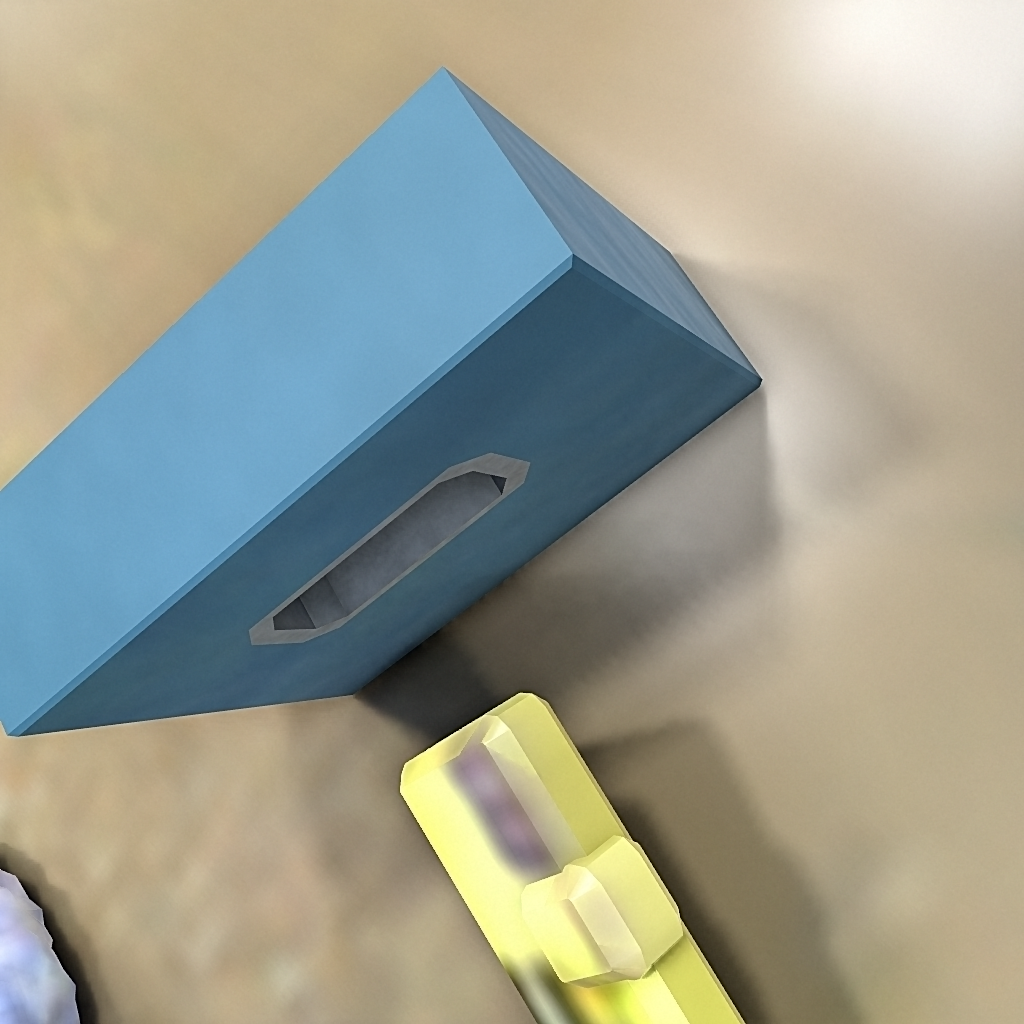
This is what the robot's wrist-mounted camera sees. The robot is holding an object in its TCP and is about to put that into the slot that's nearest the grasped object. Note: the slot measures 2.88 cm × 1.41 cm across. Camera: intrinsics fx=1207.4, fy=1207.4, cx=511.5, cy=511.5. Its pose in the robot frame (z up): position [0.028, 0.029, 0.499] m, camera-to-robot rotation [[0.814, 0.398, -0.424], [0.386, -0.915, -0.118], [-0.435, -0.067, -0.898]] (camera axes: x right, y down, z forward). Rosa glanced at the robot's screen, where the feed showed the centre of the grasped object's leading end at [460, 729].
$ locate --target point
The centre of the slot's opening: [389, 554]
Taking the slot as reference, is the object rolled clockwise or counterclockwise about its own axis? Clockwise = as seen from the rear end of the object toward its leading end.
Counterclockwise

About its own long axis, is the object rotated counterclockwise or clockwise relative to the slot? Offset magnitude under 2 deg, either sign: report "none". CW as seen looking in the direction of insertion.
Counterclockwise

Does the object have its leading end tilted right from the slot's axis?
No

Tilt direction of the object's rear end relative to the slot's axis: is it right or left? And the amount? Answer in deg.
Right, 2 deg

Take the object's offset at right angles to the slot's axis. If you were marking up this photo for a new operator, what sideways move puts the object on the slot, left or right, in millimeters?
Right, 2.7 mm

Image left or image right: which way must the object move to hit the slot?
Image right

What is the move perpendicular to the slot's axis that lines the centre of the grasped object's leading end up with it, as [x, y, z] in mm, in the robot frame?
[3.8, 6.5, 9.0]

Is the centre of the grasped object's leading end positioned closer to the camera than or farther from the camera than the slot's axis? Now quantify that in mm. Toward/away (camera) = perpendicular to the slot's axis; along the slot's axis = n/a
Farther, 11.4 mm

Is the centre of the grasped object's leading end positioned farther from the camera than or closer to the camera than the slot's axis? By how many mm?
Farther, 11.4 mm

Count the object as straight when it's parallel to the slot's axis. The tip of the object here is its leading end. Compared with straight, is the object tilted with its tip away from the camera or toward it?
It's tilted with its tip toward the camera.

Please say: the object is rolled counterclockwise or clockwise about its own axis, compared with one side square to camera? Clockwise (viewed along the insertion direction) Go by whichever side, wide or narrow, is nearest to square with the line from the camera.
Clockwise

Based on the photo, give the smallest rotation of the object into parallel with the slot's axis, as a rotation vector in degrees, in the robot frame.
[-5, -9, 3]

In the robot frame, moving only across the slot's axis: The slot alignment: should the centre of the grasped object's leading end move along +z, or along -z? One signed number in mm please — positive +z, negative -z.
9.0

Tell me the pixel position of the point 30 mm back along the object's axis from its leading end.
[605, 970]

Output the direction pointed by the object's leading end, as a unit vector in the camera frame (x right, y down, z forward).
[-0.53, -0.84, 0.12]

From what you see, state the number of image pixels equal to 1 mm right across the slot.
9.5

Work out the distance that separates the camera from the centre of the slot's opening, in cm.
12.9 cm

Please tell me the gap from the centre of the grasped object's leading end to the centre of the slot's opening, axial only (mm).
17.9 mm

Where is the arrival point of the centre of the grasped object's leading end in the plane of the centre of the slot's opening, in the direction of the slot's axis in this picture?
[383, 594]
